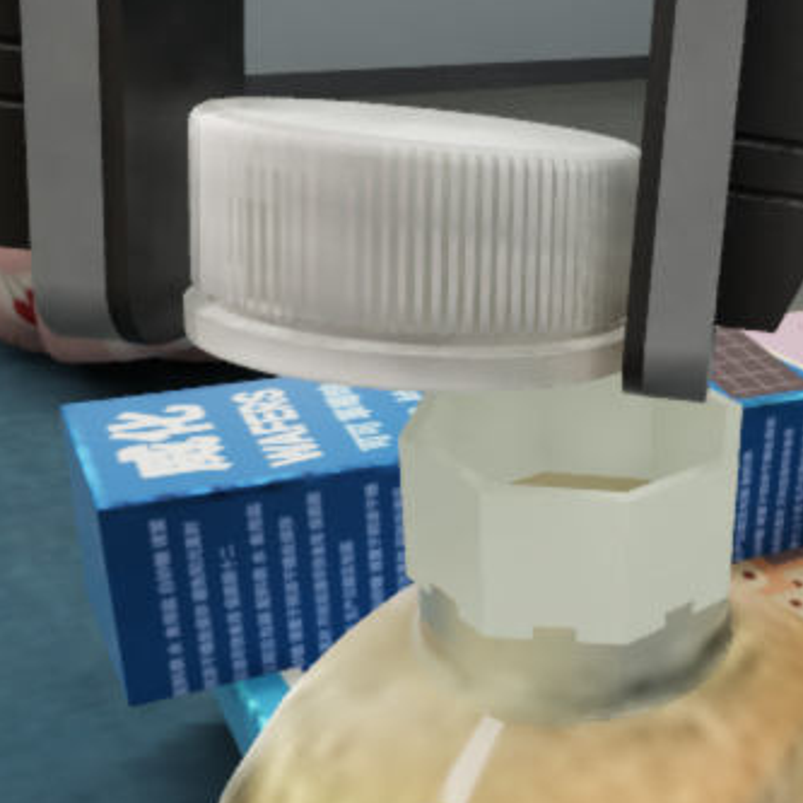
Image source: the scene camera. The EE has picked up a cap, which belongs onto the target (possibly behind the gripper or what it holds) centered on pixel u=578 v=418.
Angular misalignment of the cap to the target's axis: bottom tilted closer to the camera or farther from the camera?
Closer

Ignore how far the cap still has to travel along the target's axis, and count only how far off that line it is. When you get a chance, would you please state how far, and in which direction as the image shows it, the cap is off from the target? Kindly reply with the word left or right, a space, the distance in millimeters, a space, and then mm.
left 12.6 mm

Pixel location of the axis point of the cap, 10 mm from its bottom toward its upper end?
(430, 220)

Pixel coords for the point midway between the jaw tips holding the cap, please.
(421, 282)

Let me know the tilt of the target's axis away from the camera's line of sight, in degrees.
63.9

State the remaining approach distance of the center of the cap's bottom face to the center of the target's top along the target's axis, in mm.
7.4 mm

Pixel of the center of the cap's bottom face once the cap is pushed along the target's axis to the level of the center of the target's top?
(432, 412)

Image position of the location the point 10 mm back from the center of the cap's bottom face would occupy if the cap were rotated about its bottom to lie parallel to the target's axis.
(423, 224)
